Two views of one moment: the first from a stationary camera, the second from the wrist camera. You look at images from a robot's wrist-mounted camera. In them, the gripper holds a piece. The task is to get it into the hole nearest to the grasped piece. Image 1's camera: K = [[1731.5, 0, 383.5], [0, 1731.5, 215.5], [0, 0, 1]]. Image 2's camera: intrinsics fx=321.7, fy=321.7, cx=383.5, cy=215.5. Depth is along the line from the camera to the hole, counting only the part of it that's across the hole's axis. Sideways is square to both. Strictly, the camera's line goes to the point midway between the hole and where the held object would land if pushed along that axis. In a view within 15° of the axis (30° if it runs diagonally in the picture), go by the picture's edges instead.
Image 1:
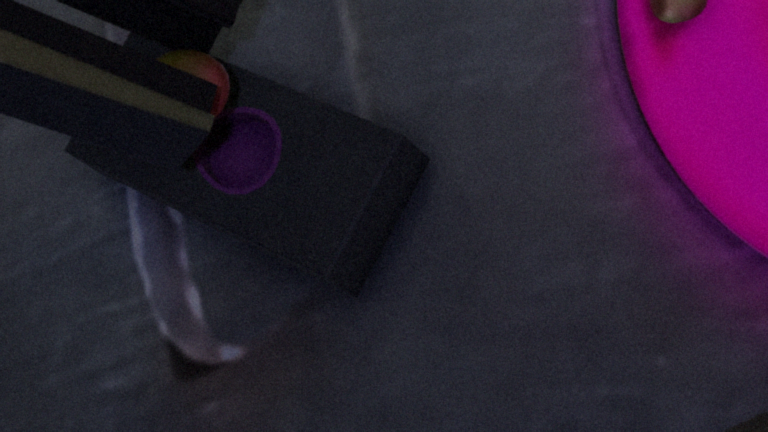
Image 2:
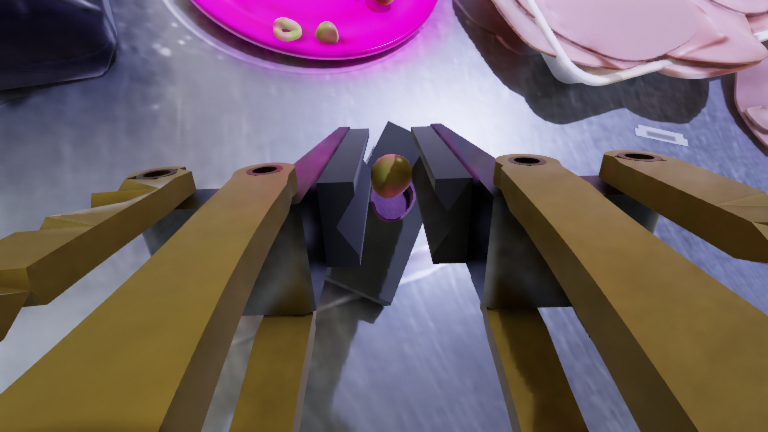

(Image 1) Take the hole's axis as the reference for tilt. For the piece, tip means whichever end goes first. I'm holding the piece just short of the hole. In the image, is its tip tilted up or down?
Down

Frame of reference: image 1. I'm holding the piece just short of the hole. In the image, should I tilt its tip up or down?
Up

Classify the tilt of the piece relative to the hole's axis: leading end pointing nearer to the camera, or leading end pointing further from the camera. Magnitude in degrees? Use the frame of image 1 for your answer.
further, 8 deg

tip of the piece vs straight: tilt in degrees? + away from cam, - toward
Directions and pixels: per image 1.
+8°

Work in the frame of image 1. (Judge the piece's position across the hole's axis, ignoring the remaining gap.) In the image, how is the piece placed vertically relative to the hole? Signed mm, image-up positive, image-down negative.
+4.7 mm

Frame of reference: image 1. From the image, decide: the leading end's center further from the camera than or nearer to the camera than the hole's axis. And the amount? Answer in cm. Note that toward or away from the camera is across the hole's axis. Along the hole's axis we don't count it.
further, 0.32 cm
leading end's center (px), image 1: (191, 91)
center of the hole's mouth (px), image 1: (235, 150)
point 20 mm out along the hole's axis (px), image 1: (192, 118)
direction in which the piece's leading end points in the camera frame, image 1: [0.26, 0.33, 0.91]
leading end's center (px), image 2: (390, 179)
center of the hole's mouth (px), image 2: (393, 198)
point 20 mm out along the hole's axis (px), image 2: (402, 182)
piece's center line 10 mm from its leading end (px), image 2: (394, 166)
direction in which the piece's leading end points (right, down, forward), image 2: [-0.16, 0.43, 0.89]
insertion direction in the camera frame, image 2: [-0.16, 0.28, 0.94]
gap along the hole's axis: 2.22 cm
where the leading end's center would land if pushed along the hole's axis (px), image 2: (382, 197)
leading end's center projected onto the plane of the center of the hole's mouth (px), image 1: (238, 127)
